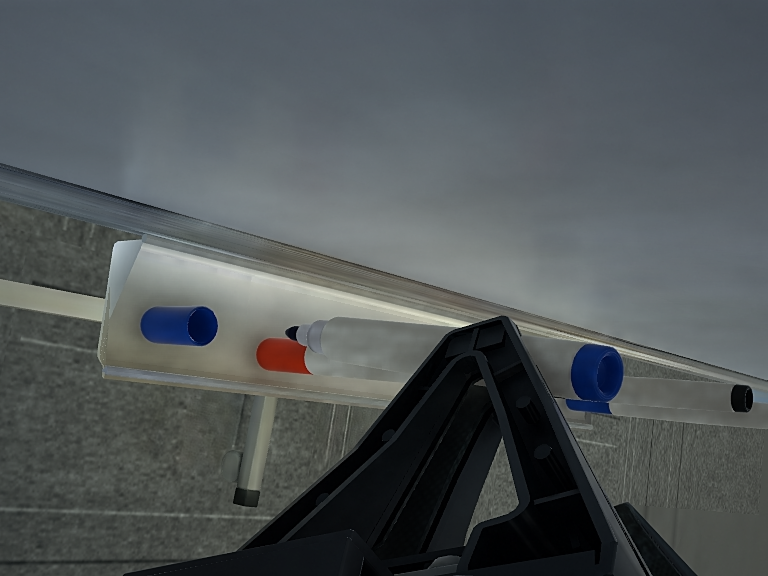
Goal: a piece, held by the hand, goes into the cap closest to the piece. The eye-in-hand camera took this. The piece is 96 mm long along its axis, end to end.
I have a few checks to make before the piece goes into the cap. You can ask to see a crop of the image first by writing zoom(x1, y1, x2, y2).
zoom(160, 210, 430, 480)
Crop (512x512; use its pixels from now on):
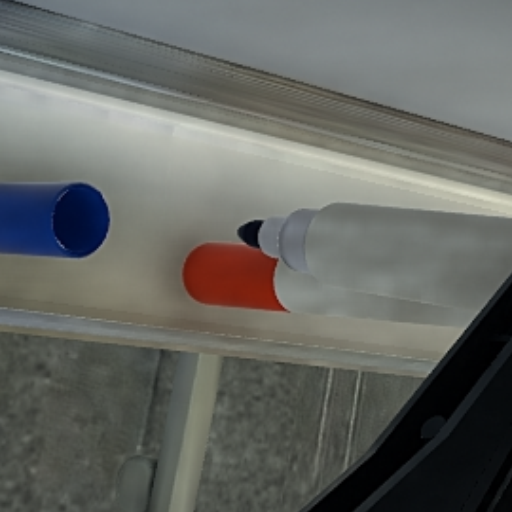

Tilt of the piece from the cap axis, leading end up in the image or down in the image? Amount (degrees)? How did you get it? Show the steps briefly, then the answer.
Leading end at (241, 232)
30 mm back along its center line: (387, 251)
If it were straight, that would be at (403, 243)
The difference has a component of 8.8 px down in the image
At about 8.14 px/mm, that's 8.8 / 8.14 = 1.1 mm
Its back end leans asin(1.1 / 30) = 2° that way, so its leading end points up in the image
Final answer: Up, 2°

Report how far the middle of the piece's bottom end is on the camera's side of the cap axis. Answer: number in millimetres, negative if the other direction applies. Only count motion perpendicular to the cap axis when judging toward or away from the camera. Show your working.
Leading end at (241, 232), cap at (80, 220)
Gap along the axis ≈ 22.7 mm
Pushed straight in, it lands at (135, 224)
Its miss has a component of 55.8 px farther from the camera
Scale that way ≈ 5.66 px/mm
Offset = 55.8 / 5.66 = 9.9 mm
Final answer: -9.9

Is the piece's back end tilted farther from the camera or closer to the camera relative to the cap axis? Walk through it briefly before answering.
If it were straight, the piece would be seen about 42° from end-on
It's seen about 37° from end-on
Its back end leans 42 - 37 = 5° closer to the camera, so its leading end points farther from the camera
Final answer: Closer

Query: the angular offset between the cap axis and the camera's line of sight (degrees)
37°

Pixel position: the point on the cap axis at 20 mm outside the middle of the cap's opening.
(171, 226)

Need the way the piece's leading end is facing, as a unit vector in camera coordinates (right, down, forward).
[-0.68, -0.04, 0.74]
